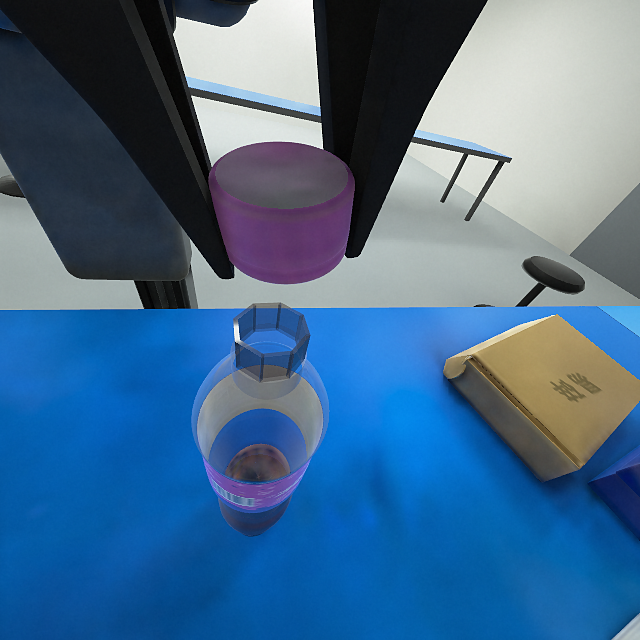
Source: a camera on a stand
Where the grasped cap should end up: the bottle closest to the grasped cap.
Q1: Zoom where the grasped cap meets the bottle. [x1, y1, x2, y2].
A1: [150, 90, 440, 380]
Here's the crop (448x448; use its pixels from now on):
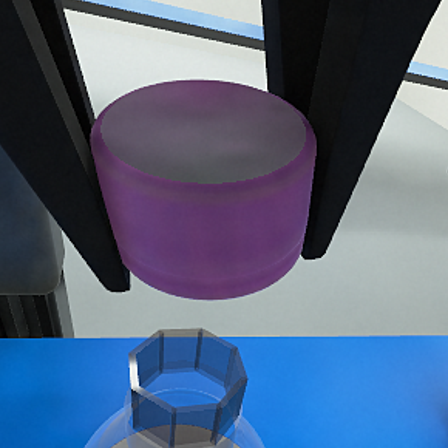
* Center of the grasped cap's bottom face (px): (211, 232)
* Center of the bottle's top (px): (188, 366)
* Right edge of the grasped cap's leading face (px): (302, 237)
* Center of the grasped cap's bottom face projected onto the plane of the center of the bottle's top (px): (197, 355)

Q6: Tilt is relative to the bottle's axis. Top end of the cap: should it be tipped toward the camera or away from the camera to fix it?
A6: away

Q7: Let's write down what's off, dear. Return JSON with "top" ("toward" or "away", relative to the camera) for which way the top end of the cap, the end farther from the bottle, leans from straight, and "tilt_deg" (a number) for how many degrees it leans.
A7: {"top": "toward", "tilt_deg": 11}

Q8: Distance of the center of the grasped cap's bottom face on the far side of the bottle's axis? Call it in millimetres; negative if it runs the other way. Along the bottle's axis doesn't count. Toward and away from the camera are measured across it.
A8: 3.3

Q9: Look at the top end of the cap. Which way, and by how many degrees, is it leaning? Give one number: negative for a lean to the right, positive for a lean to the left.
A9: +8°

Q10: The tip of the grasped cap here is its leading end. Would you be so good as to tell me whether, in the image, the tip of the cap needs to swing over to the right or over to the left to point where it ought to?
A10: It needs to swing 8° over to the left.

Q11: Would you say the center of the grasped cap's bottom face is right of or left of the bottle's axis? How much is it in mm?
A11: Right, 1.5 mm

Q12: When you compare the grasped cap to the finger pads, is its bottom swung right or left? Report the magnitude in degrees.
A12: Left, 2°
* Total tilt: 13°
